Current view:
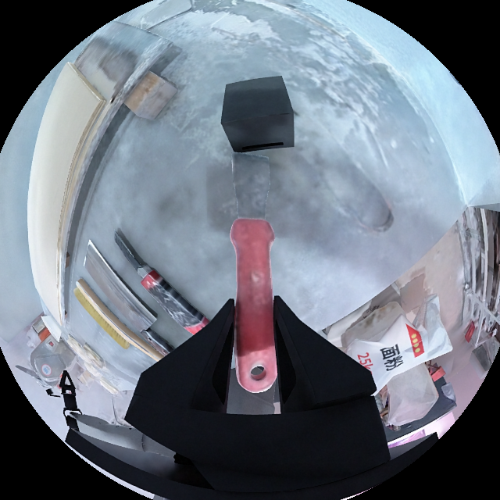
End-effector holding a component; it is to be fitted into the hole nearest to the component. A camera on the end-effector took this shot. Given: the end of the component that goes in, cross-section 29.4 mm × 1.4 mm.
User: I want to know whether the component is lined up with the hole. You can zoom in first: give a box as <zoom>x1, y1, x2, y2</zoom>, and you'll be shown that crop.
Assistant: <zoom>150, 120, 360, 330</zoom>
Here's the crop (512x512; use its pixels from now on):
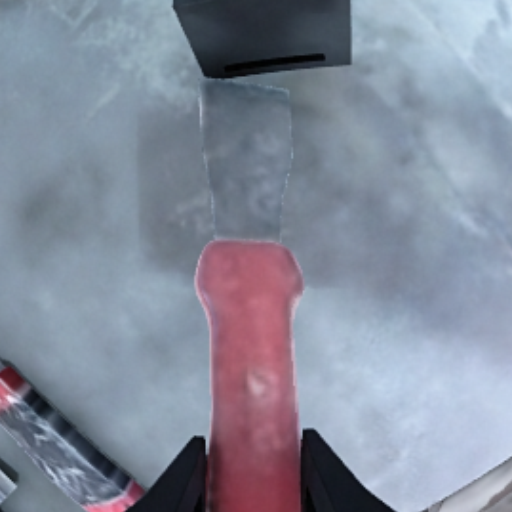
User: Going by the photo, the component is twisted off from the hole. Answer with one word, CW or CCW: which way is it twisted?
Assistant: CW
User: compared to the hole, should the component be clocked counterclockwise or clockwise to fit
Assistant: counterclockwise
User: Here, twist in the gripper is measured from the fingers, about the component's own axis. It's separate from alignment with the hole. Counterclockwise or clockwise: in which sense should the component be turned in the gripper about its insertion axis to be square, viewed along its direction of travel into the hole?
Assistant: Counterclockwise
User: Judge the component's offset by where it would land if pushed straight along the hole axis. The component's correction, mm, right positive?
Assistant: 9.5 mm
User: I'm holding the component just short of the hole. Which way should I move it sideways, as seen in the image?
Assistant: Right.
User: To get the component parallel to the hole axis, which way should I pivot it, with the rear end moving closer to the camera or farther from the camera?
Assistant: closer
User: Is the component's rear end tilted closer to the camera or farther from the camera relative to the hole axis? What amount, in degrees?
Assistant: 3° farther
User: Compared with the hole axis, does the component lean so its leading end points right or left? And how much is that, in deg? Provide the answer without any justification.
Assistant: 1° left
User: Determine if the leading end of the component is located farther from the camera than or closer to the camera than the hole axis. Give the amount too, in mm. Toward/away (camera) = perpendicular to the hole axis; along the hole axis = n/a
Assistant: 6.0 mm farther
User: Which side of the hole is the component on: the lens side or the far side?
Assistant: the far side
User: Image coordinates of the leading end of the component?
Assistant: (244, 82)
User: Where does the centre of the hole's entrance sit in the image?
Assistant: (273, 62)
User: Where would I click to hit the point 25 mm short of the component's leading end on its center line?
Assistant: (247, 149)
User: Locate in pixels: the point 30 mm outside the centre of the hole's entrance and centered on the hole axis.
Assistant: (279, 140)
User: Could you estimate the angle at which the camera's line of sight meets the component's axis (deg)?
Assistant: 52
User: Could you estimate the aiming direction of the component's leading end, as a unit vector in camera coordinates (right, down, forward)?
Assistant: [-0.03, -0.99, 0.15]
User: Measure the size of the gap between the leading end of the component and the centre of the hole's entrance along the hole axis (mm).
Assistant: 3.1
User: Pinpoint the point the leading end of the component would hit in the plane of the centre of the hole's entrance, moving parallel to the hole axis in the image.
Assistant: (244, 75)
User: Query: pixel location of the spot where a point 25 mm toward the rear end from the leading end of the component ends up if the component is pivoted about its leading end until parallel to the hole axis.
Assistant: (246, 147)
